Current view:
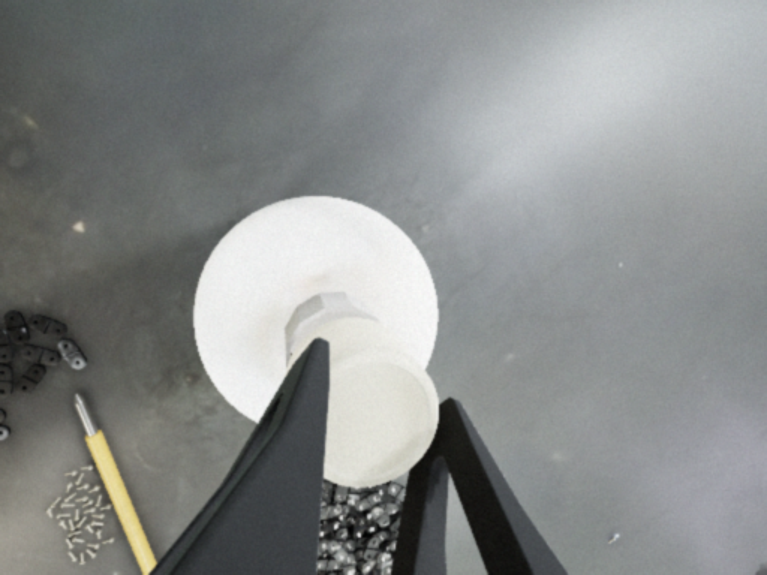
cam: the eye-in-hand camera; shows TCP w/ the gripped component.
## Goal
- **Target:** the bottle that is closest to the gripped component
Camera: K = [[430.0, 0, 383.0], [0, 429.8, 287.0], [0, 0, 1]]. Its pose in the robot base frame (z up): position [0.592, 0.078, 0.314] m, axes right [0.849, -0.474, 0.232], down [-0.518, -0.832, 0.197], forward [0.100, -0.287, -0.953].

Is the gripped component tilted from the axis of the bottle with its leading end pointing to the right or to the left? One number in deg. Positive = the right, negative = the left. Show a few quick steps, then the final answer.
Leading end at [351, 381]
20 mm back along its center line: [365, 412]
If it were straight, that would be at [364, 413]
The difference has a component of 1.7 px to the right
At about 3.96 px/mm, that's 1.7 / 3.96 = 0.4 mm
Its tail end leans asin(0.4 / 20) = 1° that way, so its leading end points to the left
Final answer: -1
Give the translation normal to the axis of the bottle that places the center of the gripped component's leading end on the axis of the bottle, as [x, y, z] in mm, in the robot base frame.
[0.7, 7.6, 0.0]
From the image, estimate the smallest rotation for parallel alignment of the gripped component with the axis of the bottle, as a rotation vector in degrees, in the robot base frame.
[0, -1, 0]
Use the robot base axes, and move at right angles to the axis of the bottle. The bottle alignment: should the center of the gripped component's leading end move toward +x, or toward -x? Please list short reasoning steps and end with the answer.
Move to the right ≈ -0.7 mm, along [0.98, -0.18, 0.00]
Move further from the camera ≈ -7.6 mm, along [-0.18, -0.98, 0.00]
x: -0.7 × 0.98 + -7.6 × -0.18 = 0.7 mm
Final answer: +x
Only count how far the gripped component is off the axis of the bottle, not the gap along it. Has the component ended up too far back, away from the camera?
Yes
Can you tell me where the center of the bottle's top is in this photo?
[339, 358]
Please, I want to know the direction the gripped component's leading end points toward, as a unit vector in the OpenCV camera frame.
[-0.25, -0.18, 0.95]
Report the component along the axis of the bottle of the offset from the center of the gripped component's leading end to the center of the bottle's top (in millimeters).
2.2 mm
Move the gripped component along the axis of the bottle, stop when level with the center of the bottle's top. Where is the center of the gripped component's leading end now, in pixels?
[350, 379]
